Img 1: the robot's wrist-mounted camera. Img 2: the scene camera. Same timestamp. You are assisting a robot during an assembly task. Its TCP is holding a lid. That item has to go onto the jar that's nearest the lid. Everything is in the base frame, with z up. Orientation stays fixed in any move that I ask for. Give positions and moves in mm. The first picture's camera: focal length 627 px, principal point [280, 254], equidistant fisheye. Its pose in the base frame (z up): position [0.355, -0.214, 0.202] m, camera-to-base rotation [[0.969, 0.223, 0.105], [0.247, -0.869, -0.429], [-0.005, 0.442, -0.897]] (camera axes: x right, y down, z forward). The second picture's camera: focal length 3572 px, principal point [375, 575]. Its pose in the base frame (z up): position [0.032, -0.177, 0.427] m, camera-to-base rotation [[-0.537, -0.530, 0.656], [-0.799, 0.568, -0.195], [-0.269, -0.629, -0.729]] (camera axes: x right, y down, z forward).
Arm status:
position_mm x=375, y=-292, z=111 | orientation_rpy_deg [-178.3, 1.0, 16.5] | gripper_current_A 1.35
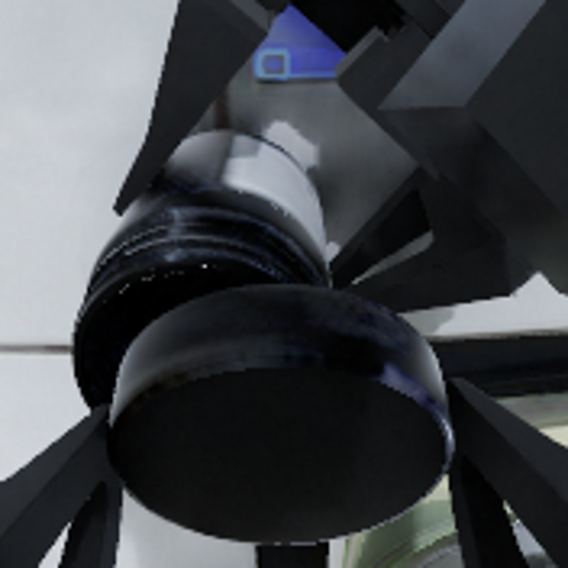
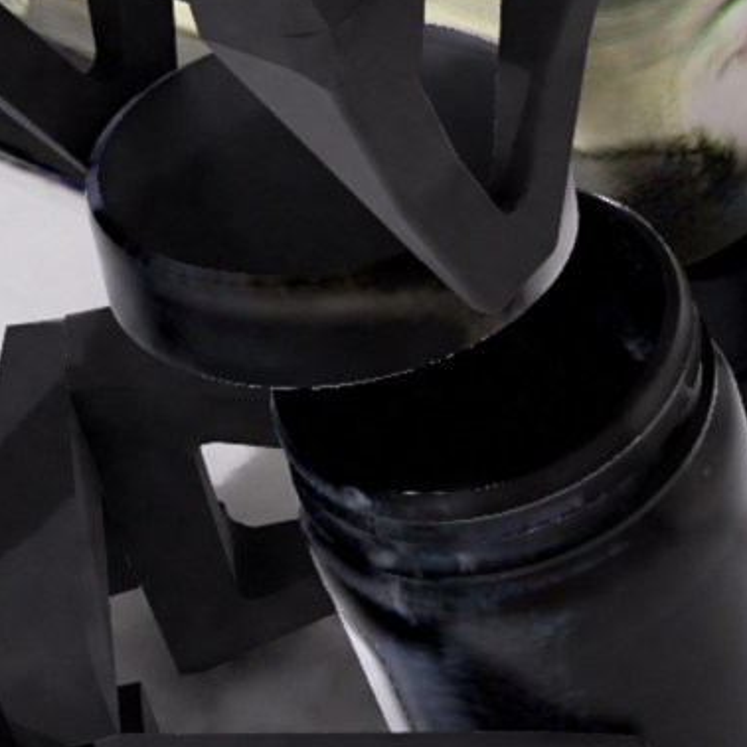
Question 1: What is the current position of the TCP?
x=375, y=-292, z=111
